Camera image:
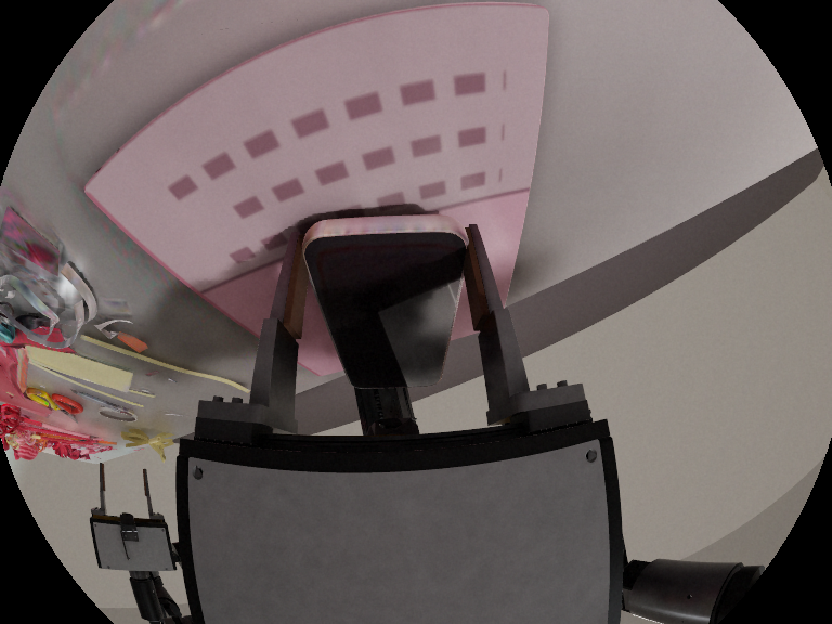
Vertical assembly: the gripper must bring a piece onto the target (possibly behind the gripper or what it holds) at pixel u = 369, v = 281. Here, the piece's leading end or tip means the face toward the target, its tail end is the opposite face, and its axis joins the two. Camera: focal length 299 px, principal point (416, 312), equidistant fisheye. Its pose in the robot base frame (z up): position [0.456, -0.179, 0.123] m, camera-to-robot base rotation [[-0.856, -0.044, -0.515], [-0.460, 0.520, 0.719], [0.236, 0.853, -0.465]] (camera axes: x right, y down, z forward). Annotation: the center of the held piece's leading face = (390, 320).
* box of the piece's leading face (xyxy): [301, 213, 467, 376]
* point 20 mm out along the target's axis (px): (374, 308)
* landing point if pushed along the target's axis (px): (383, 289)
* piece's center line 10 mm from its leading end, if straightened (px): (394, 334)
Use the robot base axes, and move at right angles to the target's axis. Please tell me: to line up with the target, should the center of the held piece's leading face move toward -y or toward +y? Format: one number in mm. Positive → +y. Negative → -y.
-7
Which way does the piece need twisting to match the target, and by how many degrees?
Counterclockwise, 11.1°
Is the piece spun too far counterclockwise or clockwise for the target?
Clockwise
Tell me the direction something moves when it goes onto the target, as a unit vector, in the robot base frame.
[0.00, 0.00, -1.00]
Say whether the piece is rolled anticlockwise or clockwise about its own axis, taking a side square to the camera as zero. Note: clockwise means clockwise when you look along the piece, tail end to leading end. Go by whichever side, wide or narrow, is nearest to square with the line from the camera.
anticlockwise
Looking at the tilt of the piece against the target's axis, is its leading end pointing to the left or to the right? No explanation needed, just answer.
right
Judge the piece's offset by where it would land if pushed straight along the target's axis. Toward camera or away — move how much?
12 mm toward the camera.
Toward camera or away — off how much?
12 mm away from the camera.
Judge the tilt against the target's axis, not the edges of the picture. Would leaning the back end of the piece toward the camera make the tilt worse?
Yes
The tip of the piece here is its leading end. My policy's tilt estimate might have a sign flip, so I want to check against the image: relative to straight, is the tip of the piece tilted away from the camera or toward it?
The tip is tilted away from the camera.
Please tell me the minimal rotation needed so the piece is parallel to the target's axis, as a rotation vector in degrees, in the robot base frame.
[-3, -12, 0]
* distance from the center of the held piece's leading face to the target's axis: 15 mm
